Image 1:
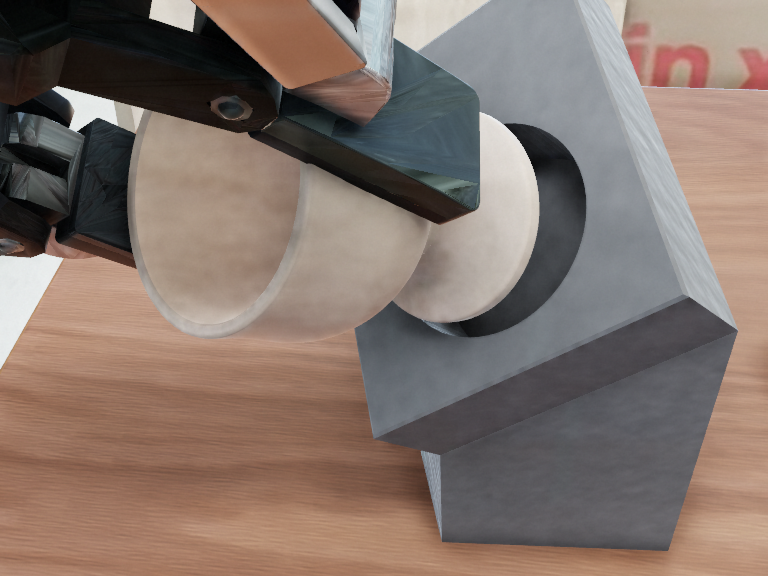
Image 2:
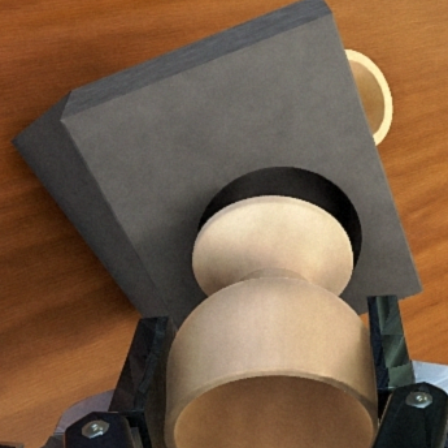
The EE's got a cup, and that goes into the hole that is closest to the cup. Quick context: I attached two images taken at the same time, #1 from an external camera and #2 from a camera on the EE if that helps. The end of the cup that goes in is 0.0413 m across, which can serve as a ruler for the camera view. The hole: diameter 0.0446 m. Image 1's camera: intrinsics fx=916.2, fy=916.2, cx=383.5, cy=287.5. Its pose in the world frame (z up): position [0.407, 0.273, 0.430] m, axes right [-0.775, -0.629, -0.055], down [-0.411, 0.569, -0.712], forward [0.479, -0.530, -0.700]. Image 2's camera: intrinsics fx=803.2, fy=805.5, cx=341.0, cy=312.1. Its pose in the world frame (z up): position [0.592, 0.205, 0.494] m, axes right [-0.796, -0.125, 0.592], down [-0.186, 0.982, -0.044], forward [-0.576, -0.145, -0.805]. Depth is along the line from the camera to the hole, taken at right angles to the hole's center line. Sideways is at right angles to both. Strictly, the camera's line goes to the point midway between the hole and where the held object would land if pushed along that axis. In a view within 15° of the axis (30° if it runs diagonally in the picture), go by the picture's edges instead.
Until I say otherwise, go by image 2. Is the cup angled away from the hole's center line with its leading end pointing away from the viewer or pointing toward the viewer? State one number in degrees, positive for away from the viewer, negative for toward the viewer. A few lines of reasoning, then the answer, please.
If it were straight, the cup would be seen about 29° from end-on
It's seen about 43° from end-on
Its tail end leans 43 - 29 = 14° away from the viewer, so its leading end points toward the viewer
Final answer: -14
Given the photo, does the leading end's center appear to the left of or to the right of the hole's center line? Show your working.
Leading end at (273, 255), hole at (280, 244)
Gap along the axis ≈ 6.7 mm
Pushed straight in, it lands at (271, 243)
Its miss has a component of 8.9 px to the left
Scale that way ≈ 3.73 px/mm
Offset = 8.9 / 3.73 = 2.4 mm
Final answer: left
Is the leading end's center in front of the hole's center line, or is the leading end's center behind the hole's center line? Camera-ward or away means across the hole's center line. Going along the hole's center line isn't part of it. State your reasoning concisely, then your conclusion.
Image 2: leading end at (273, 255), hole at (280, 244)
Image 1: leading end at (454, 216), hole at (483, 228)
Let g be the gap along the axis, d the offset away from image 2's camera, and s the offset to the right in image 2
s ≈ -2.4 mm
In image 2 it looks 2.5 mm out along the axis: 0.47 g + 0.88 d + 0.01 s = 2.5
In image 1 it looks 6.1 mm out along the axis: 0.64 g - 0.51 d - 0.58 s = 6.1
Solving: g = 6.8 mm, d = -0.7 mm
Final answer: in front
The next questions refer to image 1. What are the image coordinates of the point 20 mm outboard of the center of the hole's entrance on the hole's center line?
(423, 192)
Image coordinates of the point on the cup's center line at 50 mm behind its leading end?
(247, 190)
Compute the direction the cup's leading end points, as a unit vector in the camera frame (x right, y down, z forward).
[0.70, 0.03, 0.72]
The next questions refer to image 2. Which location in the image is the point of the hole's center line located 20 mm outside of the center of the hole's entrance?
(288, 282)
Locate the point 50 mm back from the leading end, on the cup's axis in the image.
(275, 410)
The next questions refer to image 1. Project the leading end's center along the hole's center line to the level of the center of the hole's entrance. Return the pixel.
(473, 227)
